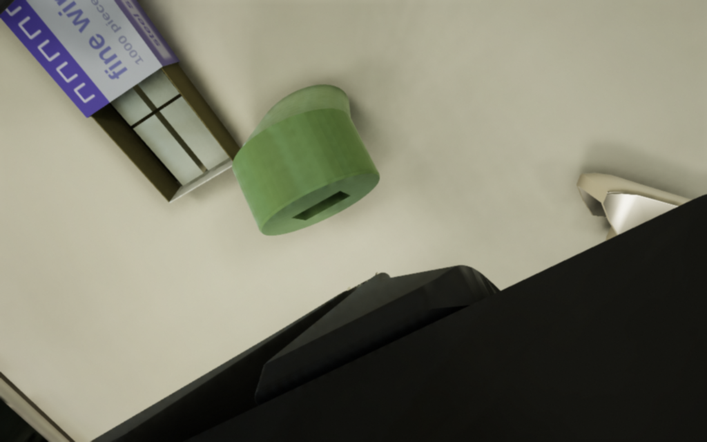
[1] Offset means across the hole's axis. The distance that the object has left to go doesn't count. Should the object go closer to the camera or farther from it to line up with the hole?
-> Closer

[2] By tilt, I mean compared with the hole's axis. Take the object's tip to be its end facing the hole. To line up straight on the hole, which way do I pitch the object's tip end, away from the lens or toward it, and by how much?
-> Away from the lens, 11°

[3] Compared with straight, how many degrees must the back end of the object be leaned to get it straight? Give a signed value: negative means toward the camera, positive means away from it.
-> -11°

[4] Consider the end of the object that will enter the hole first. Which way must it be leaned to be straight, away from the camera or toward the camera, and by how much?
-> Away from the camera, 11°

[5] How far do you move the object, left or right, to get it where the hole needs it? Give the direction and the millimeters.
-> 0.9 mm left

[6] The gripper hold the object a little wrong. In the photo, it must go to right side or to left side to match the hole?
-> Left side

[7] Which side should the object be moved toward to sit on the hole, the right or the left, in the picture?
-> left

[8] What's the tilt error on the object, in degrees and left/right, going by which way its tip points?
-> 3° left
